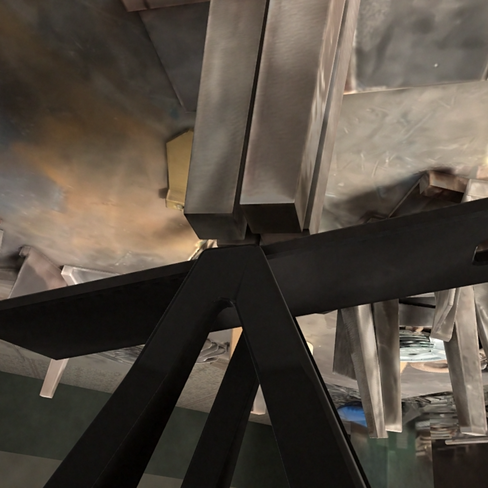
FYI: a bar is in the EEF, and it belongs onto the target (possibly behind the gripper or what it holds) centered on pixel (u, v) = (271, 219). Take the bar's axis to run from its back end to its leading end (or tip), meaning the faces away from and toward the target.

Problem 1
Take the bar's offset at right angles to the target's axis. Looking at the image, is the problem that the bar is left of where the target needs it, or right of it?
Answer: It's left of it.
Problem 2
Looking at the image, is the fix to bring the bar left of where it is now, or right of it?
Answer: The fix is to bring it right.
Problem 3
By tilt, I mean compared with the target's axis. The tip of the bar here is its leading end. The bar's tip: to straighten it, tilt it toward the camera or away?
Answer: Toward, by 3°.
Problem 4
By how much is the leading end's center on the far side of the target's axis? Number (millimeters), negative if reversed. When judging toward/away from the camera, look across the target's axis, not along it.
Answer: 4.2
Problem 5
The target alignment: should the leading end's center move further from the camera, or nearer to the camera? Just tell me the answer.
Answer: Nearer
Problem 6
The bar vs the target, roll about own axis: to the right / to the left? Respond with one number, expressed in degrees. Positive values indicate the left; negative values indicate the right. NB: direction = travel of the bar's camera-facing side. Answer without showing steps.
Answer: 1
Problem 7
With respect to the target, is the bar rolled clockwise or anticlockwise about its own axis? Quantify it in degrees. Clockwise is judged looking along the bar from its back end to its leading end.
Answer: Anticlockwise, 1°
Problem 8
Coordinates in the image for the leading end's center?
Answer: (247, 284)
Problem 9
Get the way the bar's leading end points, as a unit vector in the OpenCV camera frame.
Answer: [-0.09, -0.85, 0.51]
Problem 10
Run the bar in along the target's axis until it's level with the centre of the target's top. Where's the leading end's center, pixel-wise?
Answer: (256, 225)
